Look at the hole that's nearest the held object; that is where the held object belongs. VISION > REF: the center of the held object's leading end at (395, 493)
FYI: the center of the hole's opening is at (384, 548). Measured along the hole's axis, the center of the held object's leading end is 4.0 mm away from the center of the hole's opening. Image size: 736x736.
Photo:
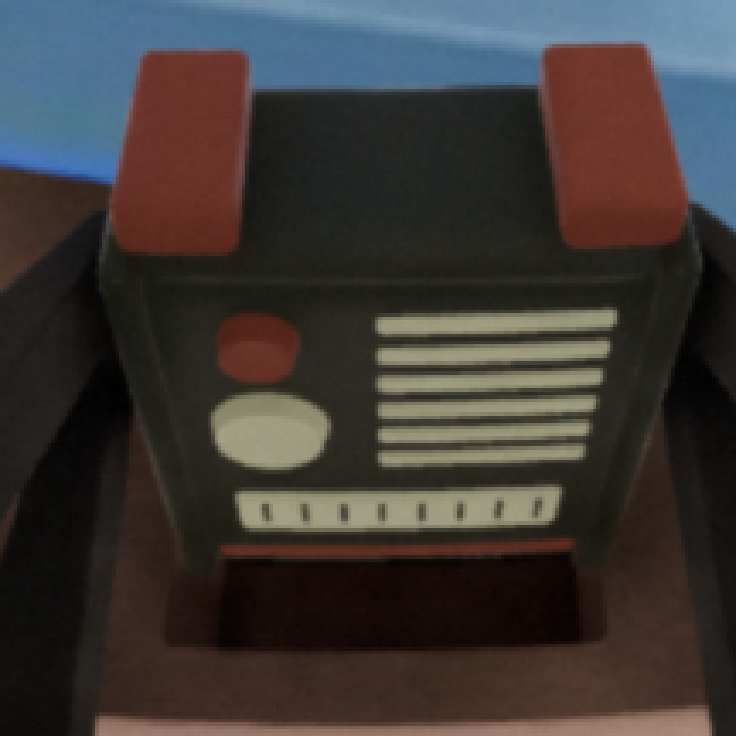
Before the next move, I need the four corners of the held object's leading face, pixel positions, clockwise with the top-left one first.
(206, 409), (580, 403), (603, 574), (190, 581)
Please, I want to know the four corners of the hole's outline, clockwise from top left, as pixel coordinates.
(188, 456), (586, 446), (608, 640), (160, 646)
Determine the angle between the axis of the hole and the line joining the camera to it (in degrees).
30
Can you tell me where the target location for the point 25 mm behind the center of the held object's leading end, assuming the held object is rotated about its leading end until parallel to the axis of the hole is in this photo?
(382, 370)
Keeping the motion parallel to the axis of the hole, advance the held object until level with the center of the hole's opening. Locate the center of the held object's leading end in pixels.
(397, 510)
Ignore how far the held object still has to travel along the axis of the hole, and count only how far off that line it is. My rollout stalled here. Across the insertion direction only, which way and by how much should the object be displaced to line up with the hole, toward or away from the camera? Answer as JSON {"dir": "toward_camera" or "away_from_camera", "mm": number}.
{"dir": "toward_camera", "mm": 5}
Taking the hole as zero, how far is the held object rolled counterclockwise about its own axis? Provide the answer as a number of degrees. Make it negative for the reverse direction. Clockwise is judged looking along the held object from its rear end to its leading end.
1
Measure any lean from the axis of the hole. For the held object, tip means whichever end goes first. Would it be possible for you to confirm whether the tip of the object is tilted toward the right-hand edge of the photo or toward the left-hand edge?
It is tilted toward the left-hand edge.
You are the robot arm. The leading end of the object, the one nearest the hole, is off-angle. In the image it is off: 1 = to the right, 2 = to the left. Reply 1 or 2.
2
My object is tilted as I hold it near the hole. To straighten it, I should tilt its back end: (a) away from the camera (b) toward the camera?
a
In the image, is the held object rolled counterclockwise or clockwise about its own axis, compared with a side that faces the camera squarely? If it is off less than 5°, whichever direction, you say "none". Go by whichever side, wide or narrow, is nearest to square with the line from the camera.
none
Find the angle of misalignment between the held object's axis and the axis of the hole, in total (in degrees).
5
